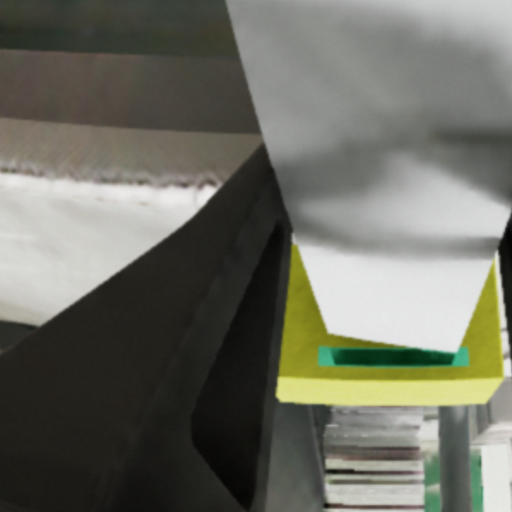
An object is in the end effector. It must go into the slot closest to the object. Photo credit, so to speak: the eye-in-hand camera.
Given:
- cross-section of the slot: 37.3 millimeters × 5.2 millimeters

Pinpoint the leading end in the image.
(393, 337)

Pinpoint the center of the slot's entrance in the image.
(393, 357)

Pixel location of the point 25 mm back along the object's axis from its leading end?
(393, 313)

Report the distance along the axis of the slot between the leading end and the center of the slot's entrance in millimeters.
Can't tell exactly when looking along the axis: probably 0 to 18 mm. A side view would settle it.

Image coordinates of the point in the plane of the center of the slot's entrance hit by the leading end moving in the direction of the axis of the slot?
(393, 345)

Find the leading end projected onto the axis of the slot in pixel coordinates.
(393, 350)

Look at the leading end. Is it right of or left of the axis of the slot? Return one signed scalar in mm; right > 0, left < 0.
0

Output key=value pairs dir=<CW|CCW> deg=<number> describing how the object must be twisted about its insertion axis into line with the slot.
dir=CCW deg=9.2

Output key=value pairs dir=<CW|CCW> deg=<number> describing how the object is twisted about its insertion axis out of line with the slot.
dir=CW deg=9.2

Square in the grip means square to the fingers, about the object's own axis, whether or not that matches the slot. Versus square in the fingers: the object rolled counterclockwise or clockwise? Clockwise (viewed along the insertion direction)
Clockwise

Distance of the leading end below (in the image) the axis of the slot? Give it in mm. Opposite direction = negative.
-4

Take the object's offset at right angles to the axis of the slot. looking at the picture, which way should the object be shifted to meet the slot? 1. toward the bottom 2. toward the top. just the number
1

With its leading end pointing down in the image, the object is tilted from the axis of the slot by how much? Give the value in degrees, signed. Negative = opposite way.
-1.4
